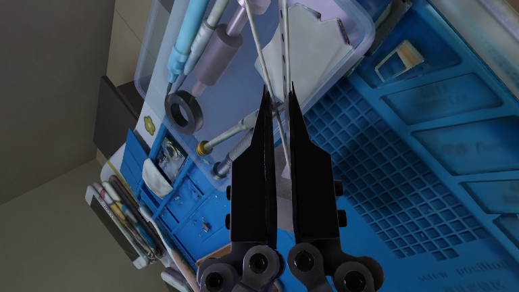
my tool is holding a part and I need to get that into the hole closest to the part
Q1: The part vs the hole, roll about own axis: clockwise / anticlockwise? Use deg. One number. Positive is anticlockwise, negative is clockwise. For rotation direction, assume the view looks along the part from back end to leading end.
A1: 33
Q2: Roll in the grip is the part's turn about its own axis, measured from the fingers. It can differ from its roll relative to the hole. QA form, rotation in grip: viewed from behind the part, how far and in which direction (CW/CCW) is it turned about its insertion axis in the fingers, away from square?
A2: 12° CCW
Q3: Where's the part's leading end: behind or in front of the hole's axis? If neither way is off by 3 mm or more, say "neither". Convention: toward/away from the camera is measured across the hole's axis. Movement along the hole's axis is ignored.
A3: neither
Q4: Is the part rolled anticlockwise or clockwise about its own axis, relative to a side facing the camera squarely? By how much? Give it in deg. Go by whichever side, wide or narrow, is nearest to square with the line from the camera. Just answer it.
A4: Anticlockwise, 6°
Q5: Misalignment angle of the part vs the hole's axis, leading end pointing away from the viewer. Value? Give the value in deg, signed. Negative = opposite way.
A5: -12
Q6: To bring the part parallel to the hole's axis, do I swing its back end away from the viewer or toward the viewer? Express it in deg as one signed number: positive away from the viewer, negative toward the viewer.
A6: -12
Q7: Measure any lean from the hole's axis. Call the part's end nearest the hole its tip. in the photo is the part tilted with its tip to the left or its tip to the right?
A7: right
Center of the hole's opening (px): [291, 169]
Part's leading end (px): [290, 167]
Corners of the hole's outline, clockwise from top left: [288, 158], [301, 162], [294, 180], [280, 176]
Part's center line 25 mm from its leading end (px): [285, 129]
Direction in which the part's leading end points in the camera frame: [0.17, 0.72, 0.67]
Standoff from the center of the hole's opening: 2 mm
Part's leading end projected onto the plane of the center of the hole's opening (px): [291, 169]
